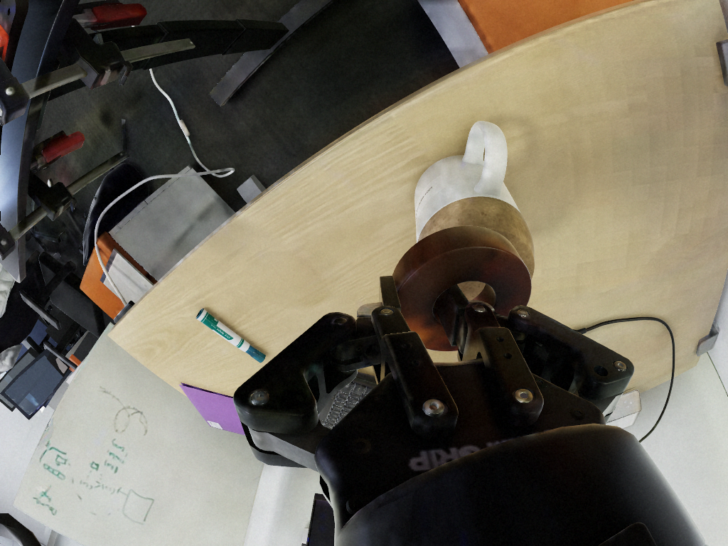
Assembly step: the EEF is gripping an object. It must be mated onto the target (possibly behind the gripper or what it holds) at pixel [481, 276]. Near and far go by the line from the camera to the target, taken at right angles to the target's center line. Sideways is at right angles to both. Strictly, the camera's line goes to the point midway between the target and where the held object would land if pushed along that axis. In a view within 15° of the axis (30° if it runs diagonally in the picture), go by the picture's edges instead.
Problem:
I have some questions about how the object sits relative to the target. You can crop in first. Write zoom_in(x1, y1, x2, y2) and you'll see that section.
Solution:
zoom_in(260, 60, 600, 400)
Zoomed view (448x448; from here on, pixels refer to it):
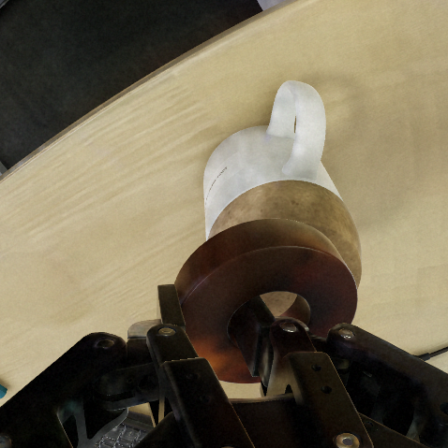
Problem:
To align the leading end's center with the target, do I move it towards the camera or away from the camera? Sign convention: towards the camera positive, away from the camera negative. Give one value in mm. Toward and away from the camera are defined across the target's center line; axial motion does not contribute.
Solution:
-24
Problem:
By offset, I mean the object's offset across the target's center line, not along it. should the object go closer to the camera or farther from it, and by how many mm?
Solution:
farther from the camera, 24 mm
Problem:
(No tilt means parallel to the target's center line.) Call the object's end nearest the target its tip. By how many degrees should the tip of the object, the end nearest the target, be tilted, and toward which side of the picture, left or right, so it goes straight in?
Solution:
7.5° to the right
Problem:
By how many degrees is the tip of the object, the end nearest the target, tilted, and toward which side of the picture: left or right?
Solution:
7.5° to the left
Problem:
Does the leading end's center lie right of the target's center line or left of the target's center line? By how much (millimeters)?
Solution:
15 mm left
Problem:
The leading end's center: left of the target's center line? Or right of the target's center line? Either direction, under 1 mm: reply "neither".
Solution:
Left
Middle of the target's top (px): [291, 284]
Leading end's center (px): [259, 294]
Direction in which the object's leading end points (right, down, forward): [-0.01, -0.63, 0.78]
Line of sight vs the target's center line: 41.9°
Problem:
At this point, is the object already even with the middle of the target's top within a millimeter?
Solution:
No
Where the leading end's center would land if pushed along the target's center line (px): [253, 254]
